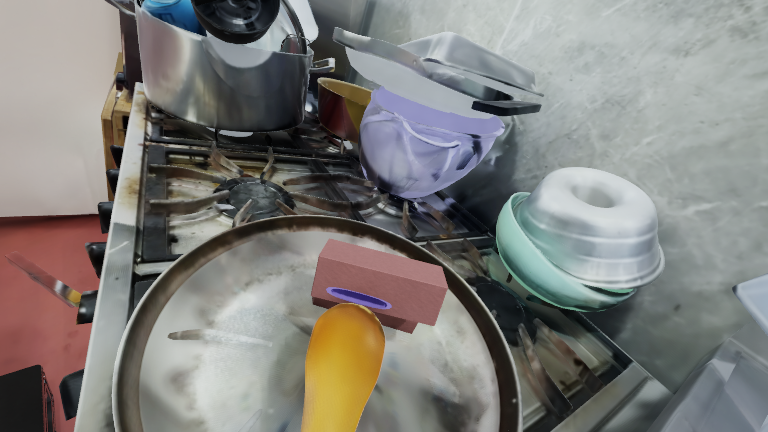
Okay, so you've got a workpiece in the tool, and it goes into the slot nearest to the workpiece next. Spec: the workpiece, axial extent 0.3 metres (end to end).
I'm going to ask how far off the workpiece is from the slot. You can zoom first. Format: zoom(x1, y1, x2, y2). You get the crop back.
zoom(220, 192, 460, 432)
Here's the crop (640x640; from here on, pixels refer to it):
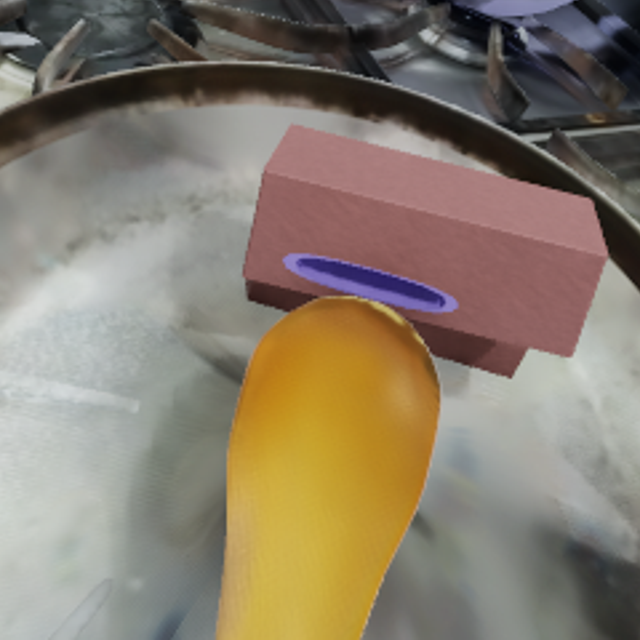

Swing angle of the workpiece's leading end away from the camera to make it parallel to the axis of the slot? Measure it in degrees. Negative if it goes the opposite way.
3.8

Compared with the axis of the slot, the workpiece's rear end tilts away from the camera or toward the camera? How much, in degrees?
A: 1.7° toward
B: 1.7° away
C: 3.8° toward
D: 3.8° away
D

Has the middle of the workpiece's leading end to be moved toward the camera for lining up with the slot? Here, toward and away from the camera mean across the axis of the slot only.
Yes
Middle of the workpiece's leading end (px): [365, 302]
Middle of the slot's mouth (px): [370, 283]
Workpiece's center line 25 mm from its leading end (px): [349, 367]
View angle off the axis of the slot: 32.3°
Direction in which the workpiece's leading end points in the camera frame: [0.06, -0.35, 0.94]
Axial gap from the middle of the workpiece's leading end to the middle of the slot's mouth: 0.0040 m
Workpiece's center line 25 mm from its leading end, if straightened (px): [351, 362]
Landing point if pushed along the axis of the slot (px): [367, 294]
